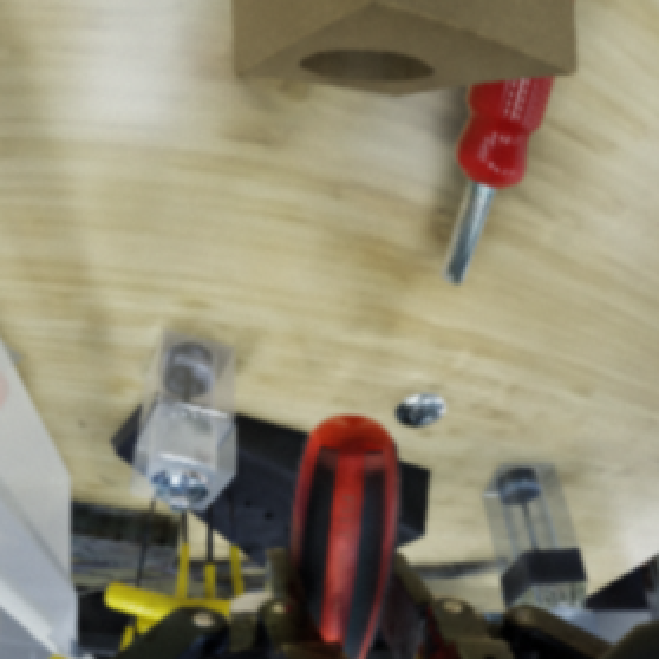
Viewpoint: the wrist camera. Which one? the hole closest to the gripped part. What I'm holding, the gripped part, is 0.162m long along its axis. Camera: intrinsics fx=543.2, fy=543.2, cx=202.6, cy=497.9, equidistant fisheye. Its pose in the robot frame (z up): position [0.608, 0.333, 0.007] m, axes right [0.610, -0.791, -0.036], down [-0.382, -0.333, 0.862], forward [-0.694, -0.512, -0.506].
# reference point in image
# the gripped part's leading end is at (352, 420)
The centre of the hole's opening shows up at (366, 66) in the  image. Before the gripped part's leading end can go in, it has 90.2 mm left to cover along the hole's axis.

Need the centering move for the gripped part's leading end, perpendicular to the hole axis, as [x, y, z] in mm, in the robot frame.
[-1.0, -2.4, -4.3]
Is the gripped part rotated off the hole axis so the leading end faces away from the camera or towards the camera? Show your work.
Leading end at (352, 420)
50 mm back along its center line: (338, 583)
If it were straight, that would be at (334, 571)
The difference has a component of 12.3 px towards the camera
At about 2.07 px/mm, that's 12.3 / 2.07 = 5.9 mm
Its rear end leans asin(5.9 / 50) = 7° that way, so its leading end points away from the camera
Final answer: Away
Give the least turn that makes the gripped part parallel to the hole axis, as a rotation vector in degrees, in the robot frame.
[5, -5, 0]
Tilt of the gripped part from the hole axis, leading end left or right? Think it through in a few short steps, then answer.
Leading end at (352, 420)
50 mm back along its center line: (338, 583)
If it were straight, that would be at (334, 571)
The difference has a component of 5.3 px right
At about 3.27 px/mm, that's 5.3 / 3.27 = 1.6 mm
Its rear end leans asin(1.6 / 50) = 2° that way, so its leading end points left
Final answer: Left
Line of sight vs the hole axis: 75 degrees
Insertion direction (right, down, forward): [-0.03, -0.86, -0.52]
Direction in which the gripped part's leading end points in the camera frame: [-0.03, -0.91, -0.41]
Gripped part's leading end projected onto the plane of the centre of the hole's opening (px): (365, 61)
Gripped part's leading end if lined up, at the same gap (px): (353, 413)
